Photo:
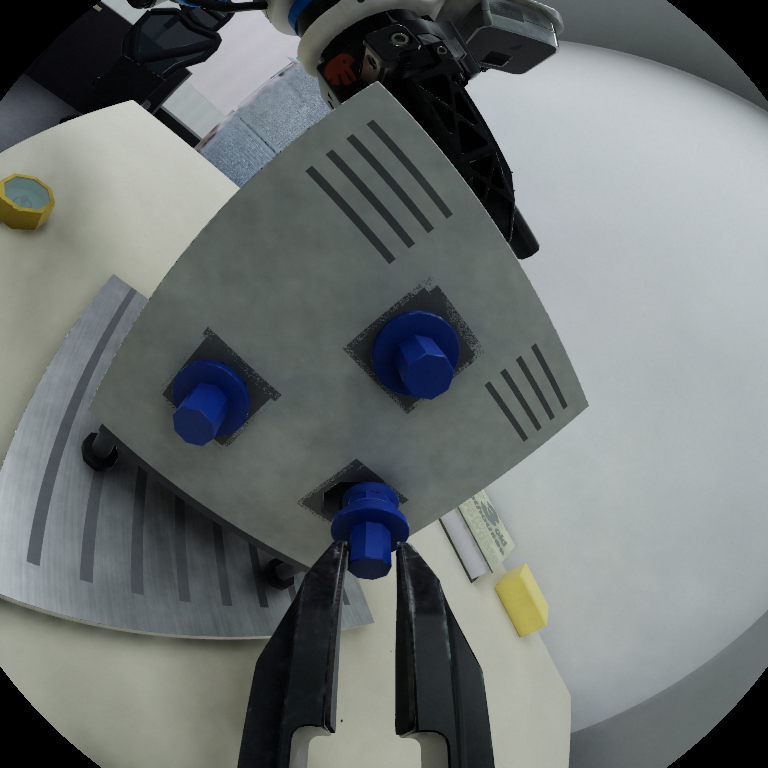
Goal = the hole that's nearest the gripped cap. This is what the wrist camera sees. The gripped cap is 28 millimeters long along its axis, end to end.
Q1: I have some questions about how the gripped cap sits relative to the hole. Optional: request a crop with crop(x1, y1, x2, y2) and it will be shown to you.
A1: crop(260, 410, 450, 600)
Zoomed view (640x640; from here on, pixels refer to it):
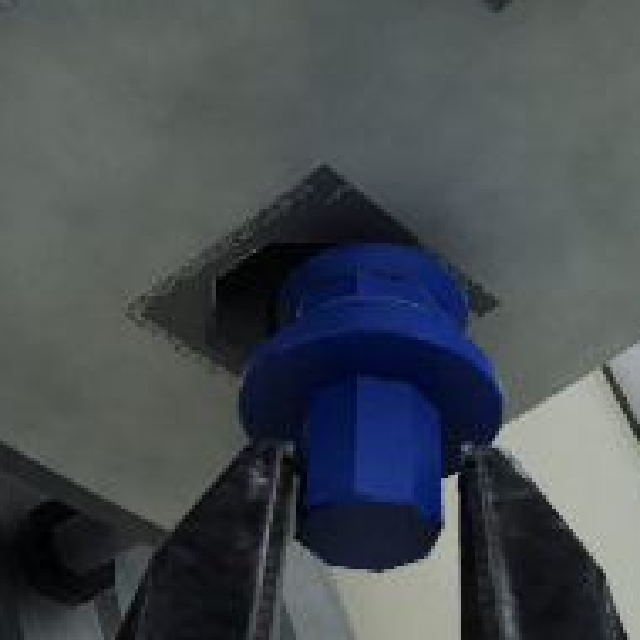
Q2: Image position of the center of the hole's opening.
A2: x=305, y=314
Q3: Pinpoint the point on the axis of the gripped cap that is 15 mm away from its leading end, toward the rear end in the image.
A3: x=370, y=415
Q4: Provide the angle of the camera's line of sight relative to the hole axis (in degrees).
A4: 47
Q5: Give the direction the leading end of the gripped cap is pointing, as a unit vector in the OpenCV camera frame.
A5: [-0.02, -0.41, 0.91]
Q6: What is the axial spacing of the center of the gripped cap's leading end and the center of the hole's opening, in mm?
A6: 3.3
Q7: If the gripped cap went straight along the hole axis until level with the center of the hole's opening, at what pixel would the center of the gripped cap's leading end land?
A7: x=369, y=273
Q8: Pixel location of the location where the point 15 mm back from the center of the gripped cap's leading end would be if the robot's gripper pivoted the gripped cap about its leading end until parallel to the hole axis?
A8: x=390, y=417
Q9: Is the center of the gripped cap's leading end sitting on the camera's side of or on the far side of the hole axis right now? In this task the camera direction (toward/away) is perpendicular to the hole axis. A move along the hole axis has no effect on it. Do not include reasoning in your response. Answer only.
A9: Camera's side
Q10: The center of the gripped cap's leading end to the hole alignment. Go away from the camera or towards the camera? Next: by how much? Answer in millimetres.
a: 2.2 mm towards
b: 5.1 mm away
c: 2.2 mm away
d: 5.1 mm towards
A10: b
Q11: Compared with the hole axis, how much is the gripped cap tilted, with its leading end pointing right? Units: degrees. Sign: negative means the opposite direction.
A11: 6
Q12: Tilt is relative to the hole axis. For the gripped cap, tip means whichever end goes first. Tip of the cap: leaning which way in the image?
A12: Right
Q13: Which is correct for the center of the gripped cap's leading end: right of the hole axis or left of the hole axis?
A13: Right
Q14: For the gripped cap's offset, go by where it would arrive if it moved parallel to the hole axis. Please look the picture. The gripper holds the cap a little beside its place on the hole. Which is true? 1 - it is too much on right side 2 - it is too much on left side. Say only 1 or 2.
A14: 1
